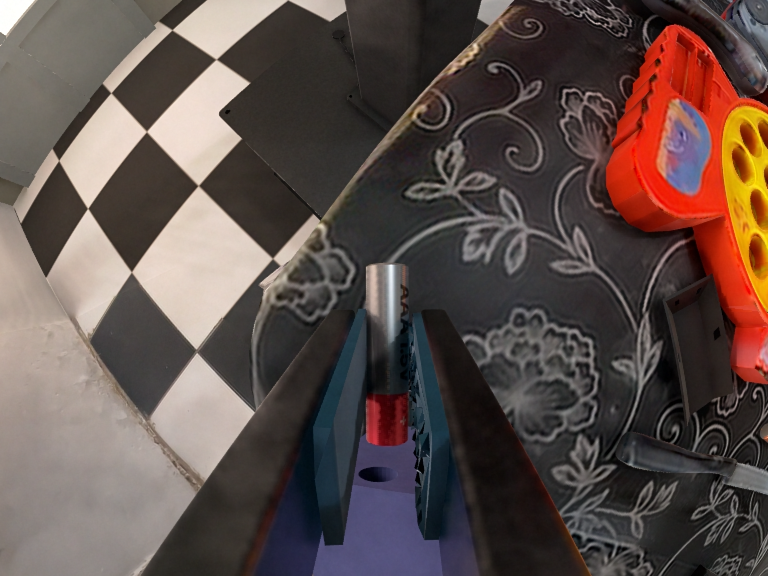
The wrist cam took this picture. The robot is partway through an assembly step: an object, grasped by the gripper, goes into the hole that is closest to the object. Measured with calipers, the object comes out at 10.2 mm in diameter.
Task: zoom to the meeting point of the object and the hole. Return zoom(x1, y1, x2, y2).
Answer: zoom(240, 256, 560, 576)
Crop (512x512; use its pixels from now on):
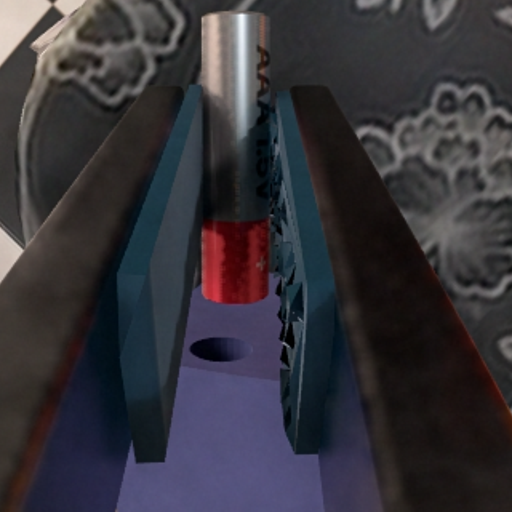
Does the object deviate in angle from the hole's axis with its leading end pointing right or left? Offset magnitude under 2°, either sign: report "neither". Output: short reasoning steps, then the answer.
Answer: Leading end at (235, 301)
30 mm back along its center line: (235, 109)
If it were straight, that would be at (238, 109)
The difference has a component of 2.3 px left
At about 6.7 px/mm, that's 2.3 / 6.7 = 0.3 mm
Its tail end leans asin(0.3 / 30) = 1° that way, so its leading end points right
Answer: neither
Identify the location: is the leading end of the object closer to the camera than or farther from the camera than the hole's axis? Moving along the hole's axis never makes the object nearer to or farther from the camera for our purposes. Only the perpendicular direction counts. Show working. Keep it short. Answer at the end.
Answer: Leading end at (235, 301), hole at (221, 348)
Gap along the axis ≈ 12.3 mm
Pushed straight in, it lands at (234, 371)
Its miss has a component of 22.1 px closer to the camera
Scale that way ≈ 2.45 px/mm
Offset = 22.1 / 2.45 = 9.0 mm
Answer: Closer
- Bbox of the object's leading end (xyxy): [202, 290, 268, 313]
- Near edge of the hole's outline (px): (220, 361)
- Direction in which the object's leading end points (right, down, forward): [0.00, 1.00, -0.07]
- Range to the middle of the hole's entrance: 10.8 cm
